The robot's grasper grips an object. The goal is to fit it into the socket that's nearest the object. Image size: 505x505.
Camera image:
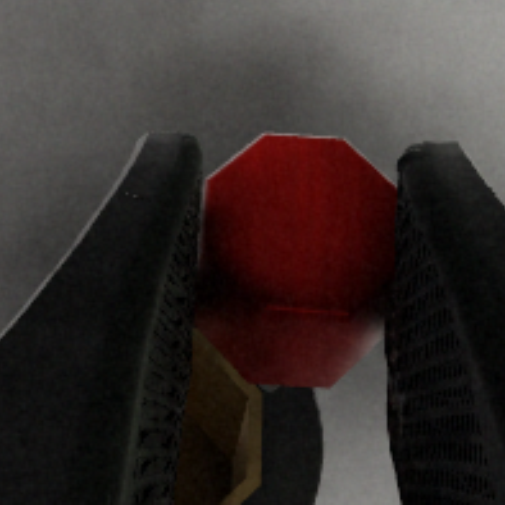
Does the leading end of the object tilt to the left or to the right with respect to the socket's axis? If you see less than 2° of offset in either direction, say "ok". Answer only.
ok
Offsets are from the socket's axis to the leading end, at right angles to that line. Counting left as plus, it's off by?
-11 mm
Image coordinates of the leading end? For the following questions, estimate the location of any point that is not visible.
[268, 382]
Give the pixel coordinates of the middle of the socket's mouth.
[152, 429]
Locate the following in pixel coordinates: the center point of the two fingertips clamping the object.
[302, 204]
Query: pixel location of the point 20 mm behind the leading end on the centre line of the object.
[288, 295]
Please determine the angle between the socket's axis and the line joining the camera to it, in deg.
20
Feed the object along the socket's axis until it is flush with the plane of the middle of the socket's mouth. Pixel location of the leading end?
[254, 435]
